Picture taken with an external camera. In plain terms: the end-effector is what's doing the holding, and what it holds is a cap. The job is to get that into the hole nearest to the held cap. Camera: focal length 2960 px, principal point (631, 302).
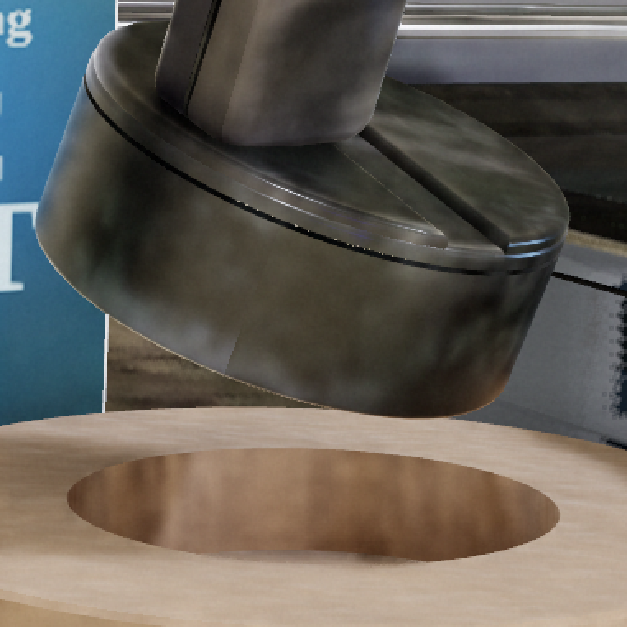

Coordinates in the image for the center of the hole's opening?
(315, 502)

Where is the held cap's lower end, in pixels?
(273, 299)

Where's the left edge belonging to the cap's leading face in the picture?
(33, 218)

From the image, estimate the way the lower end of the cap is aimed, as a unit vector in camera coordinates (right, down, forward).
[-0.37, 0.88, 0.30]

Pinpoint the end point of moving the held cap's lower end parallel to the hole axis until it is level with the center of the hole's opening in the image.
(264, 510)

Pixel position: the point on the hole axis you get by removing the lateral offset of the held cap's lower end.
(325, 294)

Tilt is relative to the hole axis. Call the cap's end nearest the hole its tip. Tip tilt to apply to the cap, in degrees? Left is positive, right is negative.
-17°

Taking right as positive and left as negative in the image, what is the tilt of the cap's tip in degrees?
-17°

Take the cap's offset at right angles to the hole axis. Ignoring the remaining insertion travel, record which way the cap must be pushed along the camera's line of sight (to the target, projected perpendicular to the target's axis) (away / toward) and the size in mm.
Away, 4.7 mm

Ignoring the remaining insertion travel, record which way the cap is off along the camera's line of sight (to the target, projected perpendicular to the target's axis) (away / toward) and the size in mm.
Toward, 4.7 mm

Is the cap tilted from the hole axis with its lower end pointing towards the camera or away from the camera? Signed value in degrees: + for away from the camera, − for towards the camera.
+11

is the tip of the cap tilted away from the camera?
yes

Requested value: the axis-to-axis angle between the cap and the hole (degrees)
20°
